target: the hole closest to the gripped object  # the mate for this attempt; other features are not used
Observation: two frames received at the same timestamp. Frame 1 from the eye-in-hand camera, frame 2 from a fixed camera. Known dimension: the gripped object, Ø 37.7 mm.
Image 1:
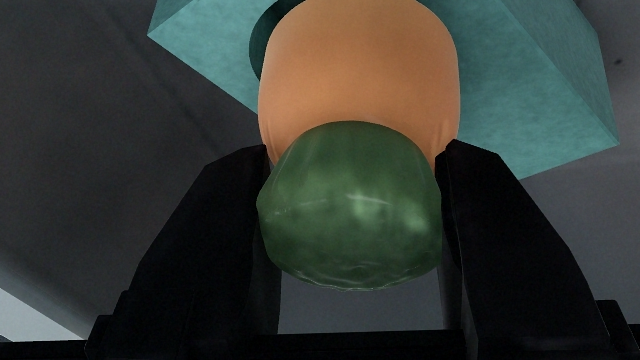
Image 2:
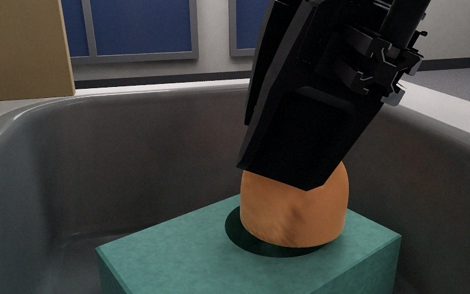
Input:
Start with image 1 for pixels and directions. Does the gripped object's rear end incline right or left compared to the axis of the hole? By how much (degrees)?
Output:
left, 0.2°

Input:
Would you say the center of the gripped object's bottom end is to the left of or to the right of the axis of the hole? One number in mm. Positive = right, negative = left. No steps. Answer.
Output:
2.9

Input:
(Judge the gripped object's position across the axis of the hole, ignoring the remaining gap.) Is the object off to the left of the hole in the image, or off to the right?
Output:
It's off to the right.

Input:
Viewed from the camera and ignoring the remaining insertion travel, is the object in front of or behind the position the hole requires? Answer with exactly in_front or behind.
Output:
in_front

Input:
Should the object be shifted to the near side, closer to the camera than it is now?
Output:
No

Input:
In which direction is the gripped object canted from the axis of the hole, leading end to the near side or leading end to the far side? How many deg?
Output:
far side, 2.5°

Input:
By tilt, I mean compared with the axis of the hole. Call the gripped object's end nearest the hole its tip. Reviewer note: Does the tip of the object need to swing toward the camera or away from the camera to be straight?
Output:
The tip needs to swing 2.5° toward the camera.
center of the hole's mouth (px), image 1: (347, 60)
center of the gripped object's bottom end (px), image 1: (361, 63)
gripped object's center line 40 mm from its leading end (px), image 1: (350, 237)
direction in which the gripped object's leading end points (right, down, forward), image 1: [0.08, -0.80, 0.59]
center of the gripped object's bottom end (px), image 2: (290, 217)
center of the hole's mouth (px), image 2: (278, 224)
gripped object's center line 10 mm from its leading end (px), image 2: (292, 193)
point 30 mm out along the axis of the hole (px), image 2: (280, 149)
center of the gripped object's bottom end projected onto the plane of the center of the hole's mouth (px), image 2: (290, 228)
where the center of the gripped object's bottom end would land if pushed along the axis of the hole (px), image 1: (362, 46)

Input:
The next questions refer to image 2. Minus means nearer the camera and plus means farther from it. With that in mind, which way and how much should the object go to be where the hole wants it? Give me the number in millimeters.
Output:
+2.7 mm

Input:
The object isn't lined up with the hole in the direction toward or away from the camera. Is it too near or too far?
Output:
Too near
